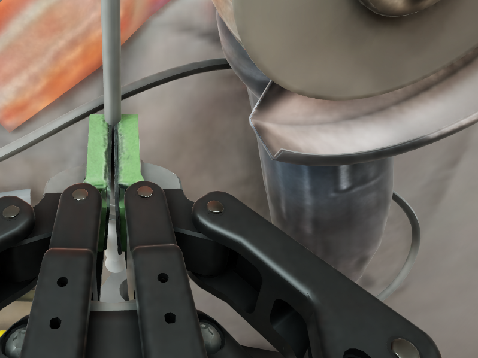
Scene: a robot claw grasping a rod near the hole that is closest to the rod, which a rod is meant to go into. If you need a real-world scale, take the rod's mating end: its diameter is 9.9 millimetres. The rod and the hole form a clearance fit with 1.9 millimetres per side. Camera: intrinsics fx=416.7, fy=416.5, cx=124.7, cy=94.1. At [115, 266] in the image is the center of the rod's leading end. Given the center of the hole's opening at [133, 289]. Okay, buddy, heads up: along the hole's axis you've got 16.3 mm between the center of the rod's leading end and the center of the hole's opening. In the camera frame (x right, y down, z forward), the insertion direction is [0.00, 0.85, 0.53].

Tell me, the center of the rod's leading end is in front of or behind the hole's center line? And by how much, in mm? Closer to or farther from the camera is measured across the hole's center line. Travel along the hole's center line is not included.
behind, 1.7 mm

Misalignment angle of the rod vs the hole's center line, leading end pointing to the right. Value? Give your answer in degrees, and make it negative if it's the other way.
0

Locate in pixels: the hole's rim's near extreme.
[133, 303]

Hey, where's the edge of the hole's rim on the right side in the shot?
[147, 289]

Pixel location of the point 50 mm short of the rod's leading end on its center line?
[114, 189]

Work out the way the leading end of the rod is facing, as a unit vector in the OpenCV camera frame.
[0.00, 0.85, 0.53]

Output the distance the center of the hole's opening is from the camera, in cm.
22.7 cm

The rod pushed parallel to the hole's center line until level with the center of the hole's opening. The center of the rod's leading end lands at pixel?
[116, 286]
